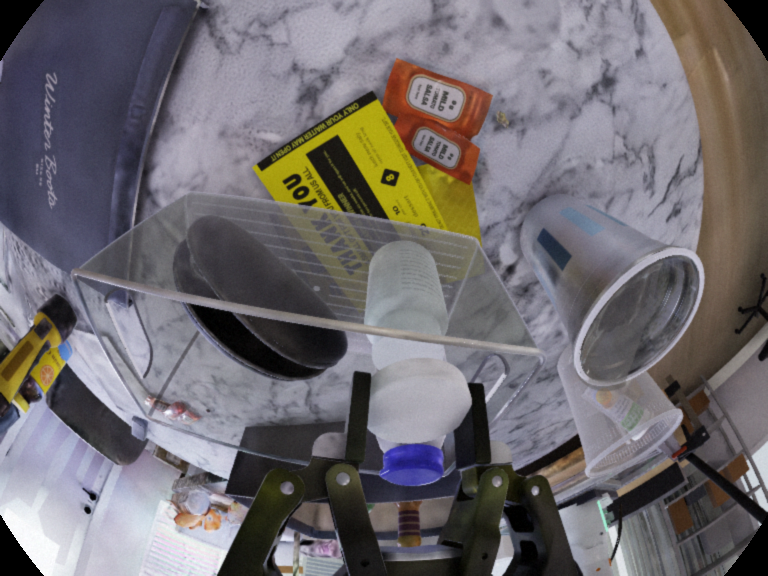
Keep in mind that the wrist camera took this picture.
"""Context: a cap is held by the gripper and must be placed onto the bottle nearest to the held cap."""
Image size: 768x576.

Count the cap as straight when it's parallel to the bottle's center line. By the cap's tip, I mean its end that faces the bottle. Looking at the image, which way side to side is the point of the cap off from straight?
Left
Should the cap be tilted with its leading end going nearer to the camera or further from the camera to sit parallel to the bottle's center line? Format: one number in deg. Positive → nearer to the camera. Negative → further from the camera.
5
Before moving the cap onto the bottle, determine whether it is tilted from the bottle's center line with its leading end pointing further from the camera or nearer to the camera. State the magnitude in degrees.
Further, 5 degrees
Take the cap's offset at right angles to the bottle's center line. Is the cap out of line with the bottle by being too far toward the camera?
Yes
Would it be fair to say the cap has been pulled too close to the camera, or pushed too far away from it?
pulled
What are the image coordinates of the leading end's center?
(415, 395)
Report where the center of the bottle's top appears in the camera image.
(408, 356)
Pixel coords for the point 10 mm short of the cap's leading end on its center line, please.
(417, 413)
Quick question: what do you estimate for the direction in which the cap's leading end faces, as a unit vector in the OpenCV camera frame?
[-0.04, -0.48, 0.88]
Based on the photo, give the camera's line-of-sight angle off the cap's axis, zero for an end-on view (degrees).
50 degrees
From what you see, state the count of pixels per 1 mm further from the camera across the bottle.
1.2
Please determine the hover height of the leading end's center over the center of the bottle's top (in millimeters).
37.1 mm
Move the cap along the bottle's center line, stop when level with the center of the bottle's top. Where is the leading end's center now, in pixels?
(410, 339)
